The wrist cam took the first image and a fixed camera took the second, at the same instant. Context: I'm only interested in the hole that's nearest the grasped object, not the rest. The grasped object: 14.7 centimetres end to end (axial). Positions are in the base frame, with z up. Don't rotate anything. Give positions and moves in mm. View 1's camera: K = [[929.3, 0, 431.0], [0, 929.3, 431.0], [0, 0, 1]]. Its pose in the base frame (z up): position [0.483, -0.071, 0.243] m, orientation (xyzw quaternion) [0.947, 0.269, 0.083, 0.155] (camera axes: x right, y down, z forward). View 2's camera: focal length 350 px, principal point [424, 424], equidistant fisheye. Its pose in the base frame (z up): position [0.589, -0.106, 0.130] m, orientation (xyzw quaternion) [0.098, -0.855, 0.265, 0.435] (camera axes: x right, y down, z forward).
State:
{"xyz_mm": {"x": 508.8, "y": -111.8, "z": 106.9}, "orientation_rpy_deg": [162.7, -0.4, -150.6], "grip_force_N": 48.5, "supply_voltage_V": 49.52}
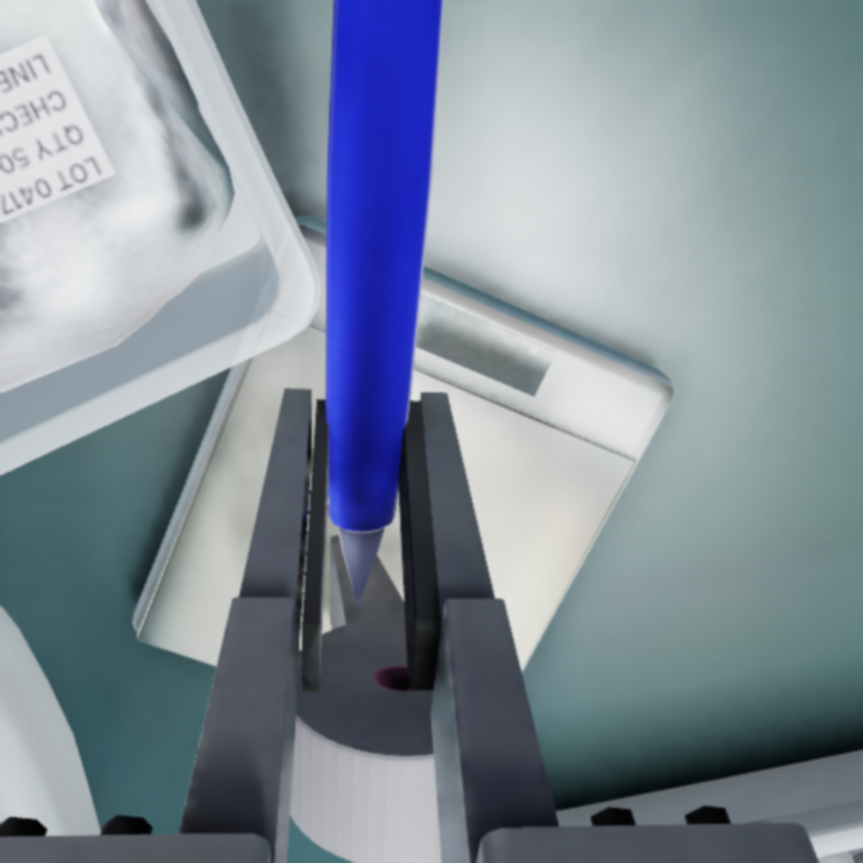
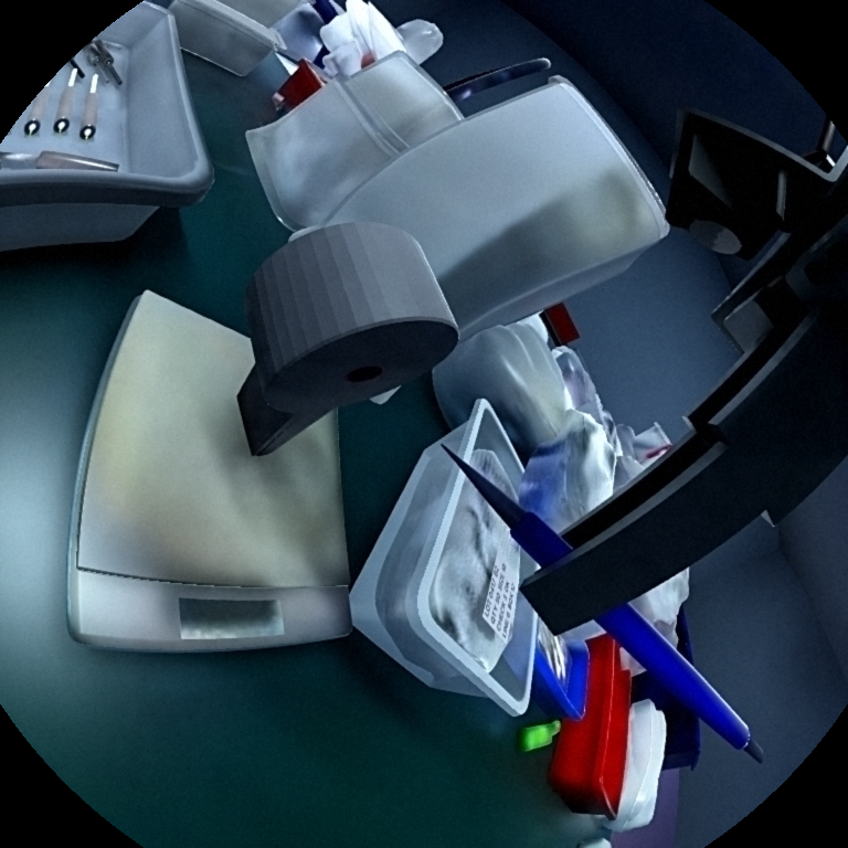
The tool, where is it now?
{"x": 508.8, "y": -111.8, "z": 106.9}

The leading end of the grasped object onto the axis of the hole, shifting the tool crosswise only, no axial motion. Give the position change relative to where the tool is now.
{"x": 8.1, "y": 4.6, "z": -7.0}
